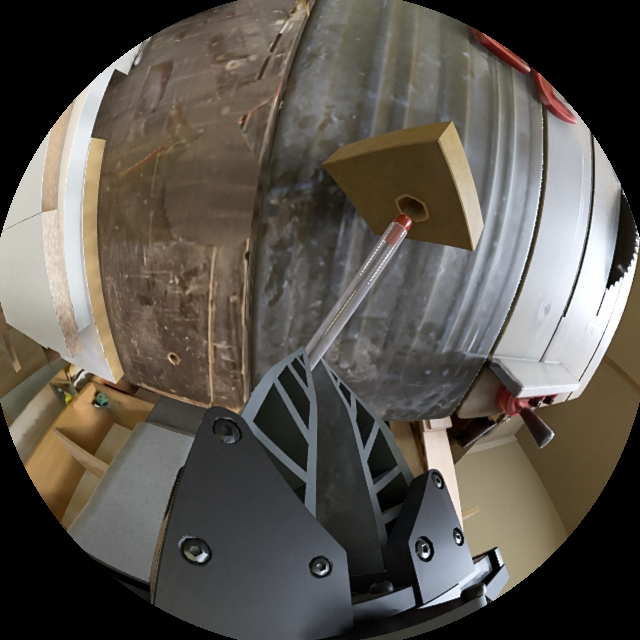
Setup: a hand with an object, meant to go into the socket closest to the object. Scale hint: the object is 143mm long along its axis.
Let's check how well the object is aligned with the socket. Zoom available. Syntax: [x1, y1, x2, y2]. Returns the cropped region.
[350, 180, 460, 290]
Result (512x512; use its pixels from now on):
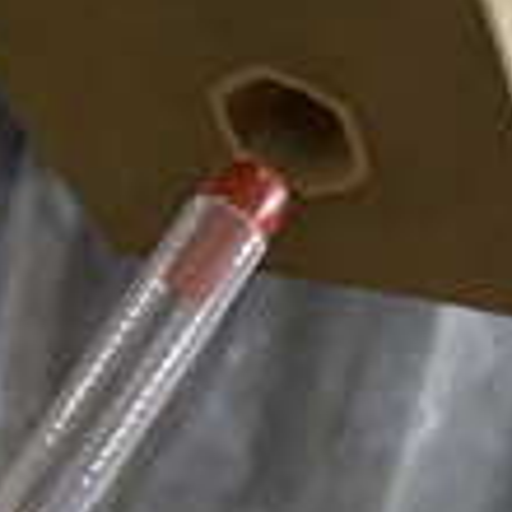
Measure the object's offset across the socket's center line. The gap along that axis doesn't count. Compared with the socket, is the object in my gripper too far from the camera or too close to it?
It's too close to the camera.
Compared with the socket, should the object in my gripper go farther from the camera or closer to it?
It should go farther from the camera.
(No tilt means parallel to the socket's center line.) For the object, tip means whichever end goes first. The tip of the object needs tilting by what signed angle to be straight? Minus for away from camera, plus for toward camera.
-12°
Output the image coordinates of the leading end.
[260, 173]
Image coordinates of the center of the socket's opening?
[288, 133]
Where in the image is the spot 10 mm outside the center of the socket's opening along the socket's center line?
[242, 203]
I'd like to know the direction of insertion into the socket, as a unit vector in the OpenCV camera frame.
[0.57, -0.82, 0.05]
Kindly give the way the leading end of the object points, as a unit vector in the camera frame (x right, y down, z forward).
[0.56, -0.81, -0.16]
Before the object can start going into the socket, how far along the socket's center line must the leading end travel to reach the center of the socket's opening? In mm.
7.7 mm
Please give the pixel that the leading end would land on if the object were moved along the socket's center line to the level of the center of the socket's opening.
[296, 119]
